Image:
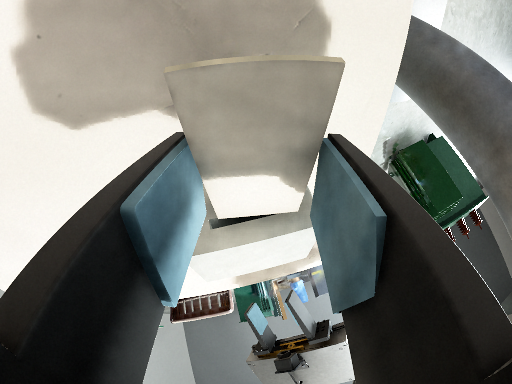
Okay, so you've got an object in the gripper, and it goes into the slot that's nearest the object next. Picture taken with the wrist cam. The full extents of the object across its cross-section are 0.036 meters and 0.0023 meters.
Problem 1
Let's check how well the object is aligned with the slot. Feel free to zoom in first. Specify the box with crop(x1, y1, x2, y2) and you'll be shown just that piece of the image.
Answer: crop(100, 0, 400, 300)
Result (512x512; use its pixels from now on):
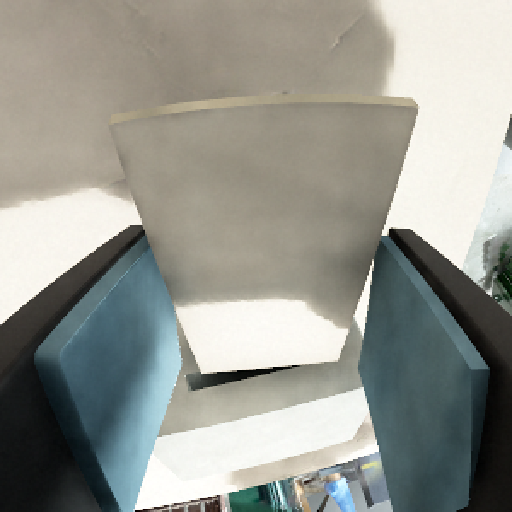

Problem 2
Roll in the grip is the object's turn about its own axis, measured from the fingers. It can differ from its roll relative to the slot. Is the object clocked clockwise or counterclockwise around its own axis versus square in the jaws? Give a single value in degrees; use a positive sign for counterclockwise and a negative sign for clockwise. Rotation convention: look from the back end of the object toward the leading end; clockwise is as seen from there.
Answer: 7.2

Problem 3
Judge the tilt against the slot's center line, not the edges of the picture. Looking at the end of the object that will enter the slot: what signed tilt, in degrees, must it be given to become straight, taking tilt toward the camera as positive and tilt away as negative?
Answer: 5.2°

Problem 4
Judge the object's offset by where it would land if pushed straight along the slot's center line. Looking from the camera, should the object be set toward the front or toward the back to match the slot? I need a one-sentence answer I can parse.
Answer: It should be set toward the back.

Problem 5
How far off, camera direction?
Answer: 1.4 mm too close to the camera.

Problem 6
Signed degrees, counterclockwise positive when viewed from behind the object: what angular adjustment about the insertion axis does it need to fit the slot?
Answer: +8.9

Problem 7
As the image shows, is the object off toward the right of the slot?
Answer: Yes

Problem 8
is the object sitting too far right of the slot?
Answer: yes

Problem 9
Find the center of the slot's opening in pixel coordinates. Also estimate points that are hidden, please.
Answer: (256, 367)

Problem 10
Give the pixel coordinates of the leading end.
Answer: (269, 363)

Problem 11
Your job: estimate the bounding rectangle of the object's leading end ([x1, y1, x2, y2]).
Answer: [201, 352, 337, 373]

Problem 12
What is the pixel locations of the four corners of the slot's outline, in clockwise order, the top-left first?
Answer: (185, 374), (320, 343), (326, 359), (188, 391)

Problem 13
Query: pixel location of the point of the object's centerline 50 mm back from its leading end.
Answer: (268, 230)

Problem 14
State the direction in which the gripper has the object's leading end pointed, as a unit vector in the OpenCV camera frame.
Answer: [0.01, 0.48, 0.88]

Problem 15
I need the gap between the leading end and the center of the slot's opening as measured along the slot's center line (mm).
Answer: 4.5 mm

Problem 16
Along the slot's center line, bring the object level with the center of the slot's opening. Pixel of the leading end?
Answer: (269, 371)
